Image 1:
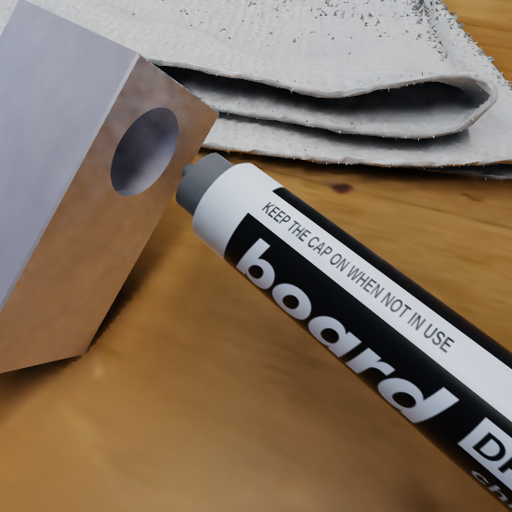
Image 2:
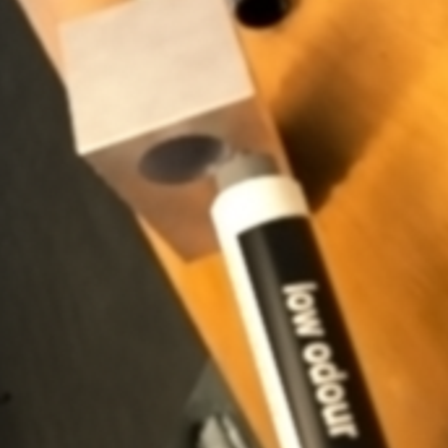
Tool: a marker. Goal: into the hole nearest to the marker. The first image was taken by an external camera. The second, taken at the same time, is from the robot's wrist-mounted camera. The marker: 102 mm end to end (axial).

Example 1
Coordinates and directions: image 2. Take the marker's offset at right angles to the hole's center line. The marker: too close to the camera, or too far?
Too close

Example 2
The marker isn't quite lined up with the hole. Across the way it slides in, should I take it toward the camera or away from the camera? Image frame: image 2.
away
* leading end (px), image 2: (241, 150)
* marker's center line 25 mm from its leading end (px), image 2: (276, 259)
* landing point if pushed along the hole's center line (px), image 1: (175, 162)
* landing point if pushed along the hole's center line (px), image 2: (238, 140)
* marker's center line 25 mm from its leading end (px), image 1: (279, 244)
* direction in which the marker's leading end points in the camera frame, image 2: [-0.34, -0.86, 0.37]
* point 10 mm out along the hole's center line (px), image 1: (185, 177)
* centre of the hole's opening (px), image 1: (146, 153)

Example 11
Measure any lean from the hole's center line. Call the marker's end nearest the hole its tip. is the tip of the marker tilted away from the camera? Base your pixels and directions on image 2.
no

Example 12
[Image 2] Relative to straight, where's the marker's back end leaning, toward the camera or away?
It's leaning away from the camera.
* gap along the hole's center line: 3 mm

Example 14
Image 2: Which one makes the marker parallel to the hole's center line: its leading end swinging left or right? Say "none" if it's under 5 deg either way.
none
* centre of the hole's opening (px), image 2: (185, 160)
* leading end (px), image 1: (184, 167)
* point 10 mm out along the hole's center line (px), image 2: (195, 200)
